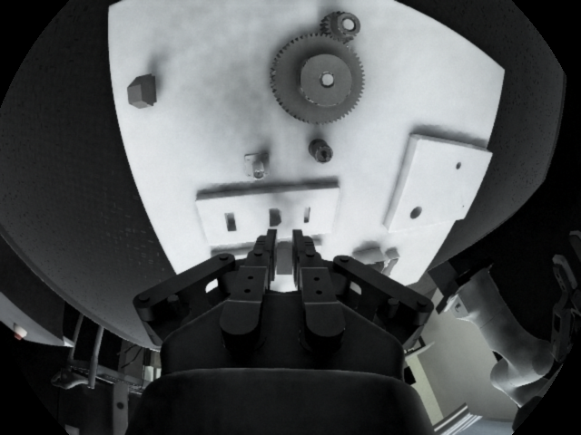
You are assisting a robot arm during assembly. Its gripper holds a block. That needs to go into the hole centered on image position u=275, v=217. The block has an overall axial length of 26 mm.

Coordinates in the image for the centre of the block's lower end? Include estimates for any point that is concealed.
x=284, y=250
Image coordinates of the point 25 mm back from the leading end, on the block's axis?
x=284, y=261
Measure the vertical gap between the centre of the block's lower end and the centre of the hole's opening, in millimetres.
14.6 mm
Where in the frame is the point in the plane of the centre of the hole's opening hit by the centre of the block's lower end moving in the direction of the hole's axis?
x=281, y=238
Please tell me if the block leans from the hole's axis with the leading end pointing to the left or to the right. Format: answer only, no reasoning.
right
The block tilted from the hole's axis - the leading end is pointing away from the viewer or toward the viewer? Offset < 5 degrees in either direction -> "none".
away
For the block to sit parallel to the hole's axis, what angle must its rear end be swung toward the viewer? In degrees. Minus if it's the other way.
-28
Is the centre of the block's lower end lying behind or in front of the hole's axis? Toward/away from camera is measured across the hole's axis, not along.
behind
